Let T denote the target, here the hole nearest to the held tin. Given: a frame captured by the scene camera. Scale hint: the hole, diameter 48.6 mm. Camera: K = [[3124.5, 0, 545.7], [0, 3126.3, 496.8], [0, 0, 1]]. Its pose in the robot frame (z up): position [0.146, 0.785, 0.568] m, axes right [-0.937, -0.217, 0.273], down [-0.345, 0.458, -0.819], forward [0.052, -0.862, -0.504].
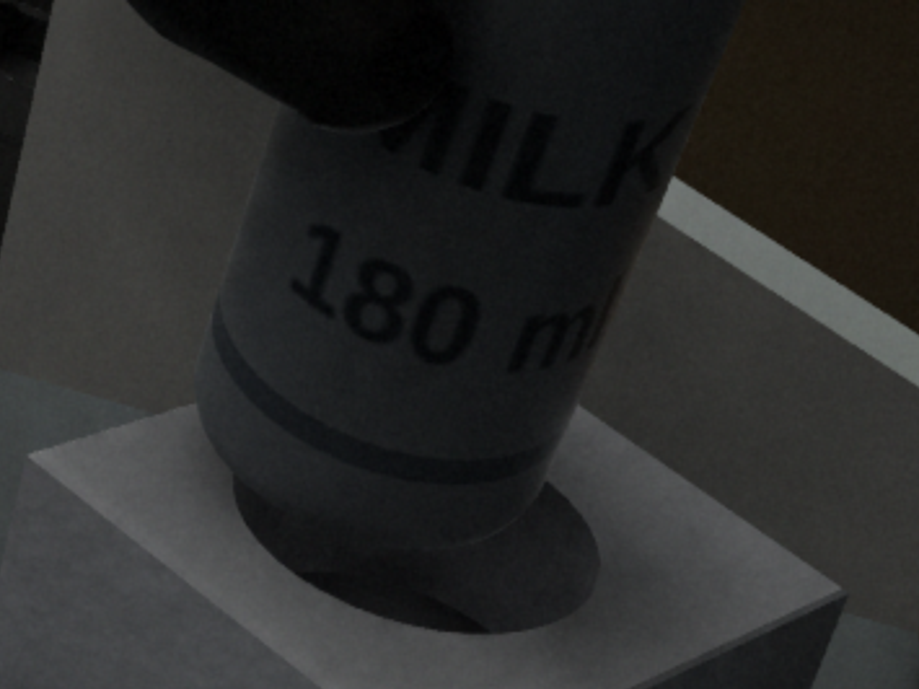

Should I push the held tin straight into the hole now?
Not yet. Tilt the held tin's rear end 3° left and 7° away from the camera, pivoting on its bottom. Shift the held tin 9.7 mm right and 10.7 mm towards the camera. Then slide it straight in.
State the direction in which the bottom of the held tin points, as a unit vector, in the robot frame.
[0.07, -0.11, -0.99]
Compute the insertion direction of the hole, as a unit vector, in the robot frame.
[0.00, 0.00, -1.00]
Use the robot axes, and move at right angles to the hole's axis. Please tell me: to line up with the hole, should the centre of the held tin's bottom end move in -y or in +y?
+y
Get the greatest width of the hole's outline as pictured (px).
378 px
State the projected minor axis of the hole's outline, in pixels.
197 px
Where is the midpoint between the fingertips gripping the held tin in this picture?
(592, 44)
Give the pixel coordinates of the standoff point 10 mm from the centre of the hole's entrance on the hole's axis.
(438, 455)
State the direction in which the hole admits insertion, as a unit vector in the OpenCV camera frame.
[-0.27, 0.82, 0.50]
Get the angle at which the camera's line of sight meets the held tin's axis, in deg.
53°
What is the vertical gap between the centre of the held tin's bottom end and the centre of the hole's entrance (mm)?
4.4 mm
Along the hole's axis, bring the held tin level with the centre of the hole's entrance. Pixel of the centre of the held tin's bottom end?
(359, 457)
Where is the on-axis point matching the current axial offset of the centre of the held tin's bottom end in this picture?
(427, 491)
